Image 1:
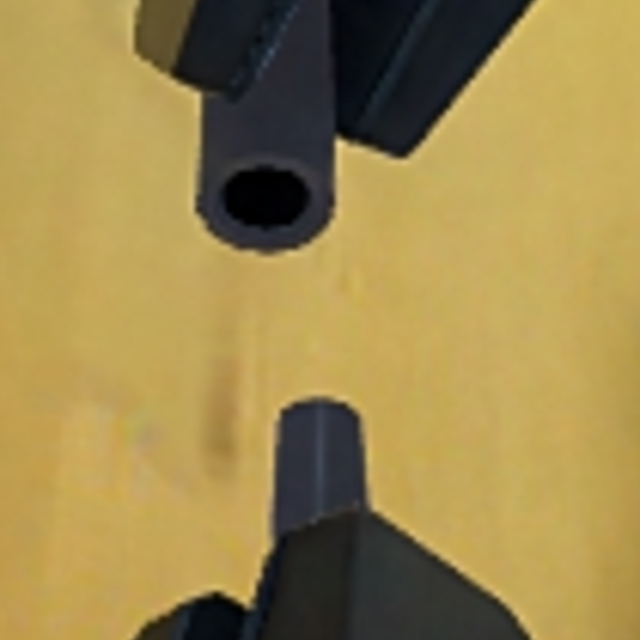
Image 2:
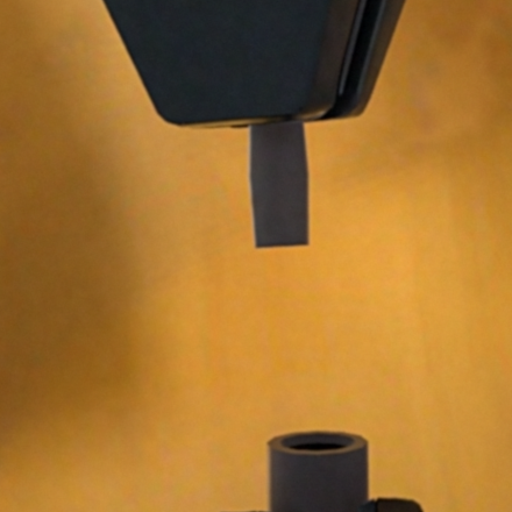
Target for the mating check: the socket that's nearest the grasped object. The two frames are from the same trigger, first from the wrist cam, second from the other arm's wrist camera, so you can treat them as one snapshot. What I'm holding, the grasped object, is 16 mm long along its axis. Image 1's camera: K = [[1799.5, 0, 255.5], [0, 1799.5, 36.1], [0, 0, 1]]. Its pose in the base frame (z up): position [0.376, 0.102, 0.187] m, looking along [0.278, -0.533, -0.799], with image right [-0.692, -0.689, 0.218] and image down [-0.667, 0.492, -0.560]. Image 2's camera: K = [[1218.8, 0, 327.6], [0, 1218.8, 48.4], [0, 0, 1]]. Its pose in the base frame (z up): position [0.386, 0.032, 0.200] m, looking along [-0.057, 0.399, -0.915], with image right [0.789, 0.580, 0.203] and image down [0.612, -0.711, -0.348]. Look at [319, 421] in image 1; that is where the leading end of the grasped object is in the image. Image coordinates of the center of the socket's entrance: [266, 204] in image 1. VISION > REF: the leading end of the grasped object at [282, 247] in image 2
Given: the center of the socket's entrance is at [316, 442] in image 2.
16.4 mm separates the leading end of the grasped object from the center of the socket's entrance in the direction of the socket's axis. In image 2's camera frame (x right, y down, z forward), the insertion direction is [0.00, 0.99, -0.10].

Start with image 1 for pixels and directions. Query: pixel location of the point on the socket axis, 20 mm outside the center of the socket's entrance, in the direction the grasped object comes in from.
[253, 476]

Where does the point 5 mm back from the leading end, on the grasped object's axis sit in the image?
[320, 504]

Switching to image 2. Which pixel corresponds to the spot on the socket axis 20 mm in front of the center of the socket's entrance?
[318, 203]

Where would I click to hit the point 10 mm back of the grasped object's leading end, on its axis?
[276, 129]

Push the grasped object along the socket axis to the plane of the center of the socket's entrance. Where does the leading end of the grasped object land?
[280, 446]

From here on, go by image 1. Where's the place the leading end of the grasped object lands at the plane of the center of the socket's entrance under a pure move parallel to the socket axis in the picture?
[322, 204]

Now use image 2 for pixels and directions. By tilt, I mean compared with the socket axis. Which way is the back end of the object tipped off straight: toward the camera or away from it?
The back end is tipped away from the camera.

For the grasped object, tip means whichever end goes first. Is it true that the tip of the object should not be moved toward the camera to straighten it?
Yes

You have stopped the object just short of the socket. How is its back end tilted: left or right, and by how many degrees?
Left, 3°

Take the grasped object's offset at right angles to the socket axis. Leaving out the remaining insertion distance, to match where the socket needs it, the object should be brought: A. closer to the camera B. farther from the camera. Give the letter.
B

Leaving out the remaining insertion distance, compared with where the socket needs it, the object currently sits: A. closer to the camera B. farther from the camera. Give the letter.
A

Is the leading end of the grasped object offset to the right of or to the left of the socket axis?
left

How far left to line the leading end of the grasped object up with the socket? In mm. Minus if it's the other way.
-3
